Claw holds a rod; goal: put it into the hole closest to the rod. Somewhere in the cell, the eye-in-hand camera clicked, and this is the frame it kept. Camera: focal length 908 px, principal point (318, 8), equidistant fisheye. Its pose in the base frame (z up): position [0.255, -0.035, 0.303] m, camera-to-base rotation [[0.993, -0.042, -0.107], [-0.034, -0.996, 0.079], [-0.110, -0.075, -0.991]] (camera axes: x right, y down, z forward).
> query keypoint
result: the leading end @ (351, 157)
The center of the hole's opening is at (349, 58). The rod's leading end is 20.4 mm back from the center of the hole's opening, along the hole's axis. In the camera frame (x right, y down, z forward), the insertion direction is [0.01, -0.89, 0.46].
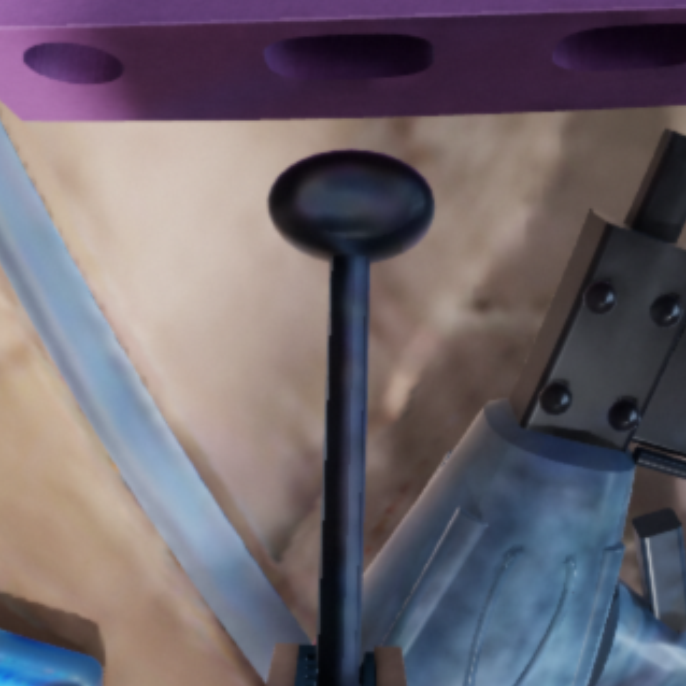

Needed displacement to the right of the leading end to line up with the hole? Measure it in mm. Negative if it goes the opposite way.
0
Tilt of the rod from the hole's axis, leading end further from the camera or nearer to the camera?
further
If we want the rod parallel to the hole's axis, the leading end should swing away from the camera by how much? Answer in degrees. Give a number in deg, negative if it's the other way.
-4
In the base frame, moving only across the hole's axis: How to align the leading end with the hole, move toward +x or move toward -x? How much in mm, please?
+x, 1 mm
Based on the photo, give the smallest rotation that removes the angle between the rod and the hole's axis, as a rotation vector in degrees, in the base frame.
[4, 0, 1]
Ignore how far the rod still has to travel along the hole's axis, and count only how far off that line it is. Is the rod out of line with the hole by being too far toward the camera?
No
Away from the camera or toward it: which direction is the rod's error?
Away from the camera.
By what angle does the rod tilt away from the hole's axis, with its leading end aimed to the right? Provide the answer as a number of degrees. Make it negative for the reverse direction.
1
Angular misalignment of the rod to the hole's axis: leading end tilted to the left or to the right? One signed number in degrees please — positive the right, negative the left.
1
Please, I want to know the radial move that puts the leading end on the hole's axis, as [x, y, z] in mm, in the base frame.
[0.6, 5.0, 11.7]
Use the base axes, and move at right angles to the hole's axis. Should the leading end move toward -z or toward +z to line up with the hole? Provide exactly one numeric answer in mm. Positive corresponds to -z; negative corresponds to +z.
-12
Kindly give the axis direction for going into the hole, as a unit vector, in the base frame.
[0.00, 0.92, -0.39]
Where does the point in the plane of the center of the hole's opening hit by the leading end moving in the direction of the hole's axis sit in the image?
(351, 79)
